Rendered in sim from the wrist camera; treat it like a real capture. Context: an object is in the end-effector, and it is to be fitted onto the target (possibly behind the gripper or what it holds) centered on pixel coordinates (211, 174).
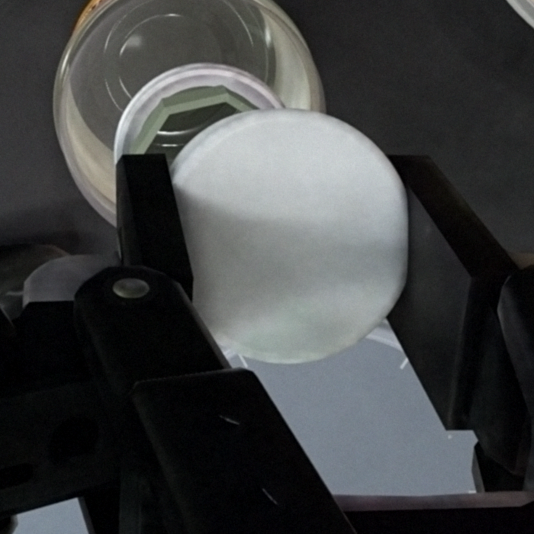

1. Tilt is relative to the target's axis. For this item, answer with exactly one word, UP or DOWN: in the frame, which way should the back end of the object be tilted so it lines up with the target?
DOWN

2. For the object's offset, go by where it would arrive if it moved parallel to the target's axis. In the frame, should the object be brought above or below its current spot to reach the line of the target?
Below

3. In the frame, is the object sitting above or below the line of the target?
Above

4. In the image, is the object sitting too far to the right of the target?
Yes
